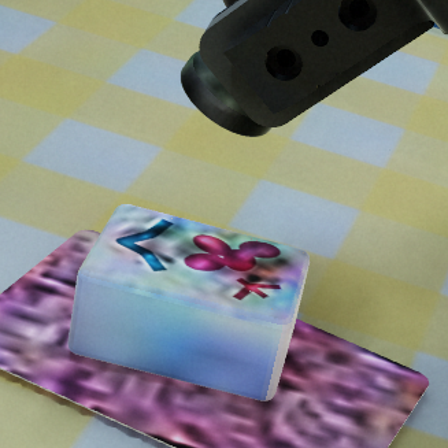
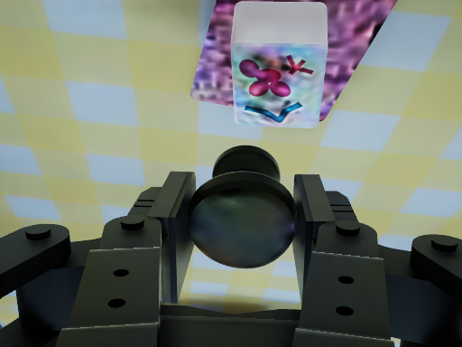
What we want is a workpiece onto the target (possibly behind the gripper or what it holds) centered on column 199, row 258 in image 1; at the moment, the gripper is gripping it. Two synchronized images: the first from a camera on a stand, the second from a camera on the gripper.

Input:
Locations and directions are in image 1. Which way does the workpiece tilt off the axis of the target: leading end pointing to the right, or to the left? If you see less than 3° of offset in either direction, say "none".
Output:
left

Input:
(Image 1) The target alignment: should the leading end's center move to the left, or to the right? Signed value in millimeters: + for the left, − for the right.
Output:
-1

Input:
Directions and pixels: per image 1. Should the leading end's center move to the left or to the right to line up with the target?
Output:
right

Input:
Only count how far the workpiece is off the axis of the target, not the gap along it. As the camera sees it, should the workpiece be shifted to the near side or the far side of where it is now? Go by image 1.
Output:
the near side

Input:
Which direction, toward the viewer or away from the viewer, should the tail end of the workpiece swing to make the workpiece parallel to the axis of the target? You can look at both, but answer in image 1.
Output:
away

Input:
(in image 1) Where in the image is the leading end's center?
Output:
[224, 100]

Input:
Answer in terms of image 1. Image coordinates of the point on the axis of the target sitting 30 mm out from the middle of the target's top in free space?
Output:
[225, 126]

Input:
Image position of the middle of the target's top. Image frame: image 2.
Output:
[277, 91]

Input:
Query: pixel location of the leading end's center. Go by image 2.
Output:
[246, 172]

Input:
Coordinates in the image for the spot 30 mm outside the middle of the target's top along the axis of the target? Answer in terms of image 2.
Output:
[273, 166]

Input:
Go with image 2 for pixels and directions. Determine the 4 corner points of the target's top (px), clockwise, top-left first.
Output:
[228, 44], [328, 46], [317, 130], [235, 127]

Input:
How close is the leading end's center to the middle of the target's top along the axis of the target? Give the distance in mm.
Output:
31 mm

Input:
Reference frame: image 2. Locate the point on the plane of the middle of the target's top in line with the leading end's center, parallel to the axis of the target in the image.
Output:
[252, 94]

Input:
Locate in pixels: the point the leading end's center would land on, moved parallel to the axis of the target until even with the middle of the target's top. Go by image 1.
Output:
[198, 236]
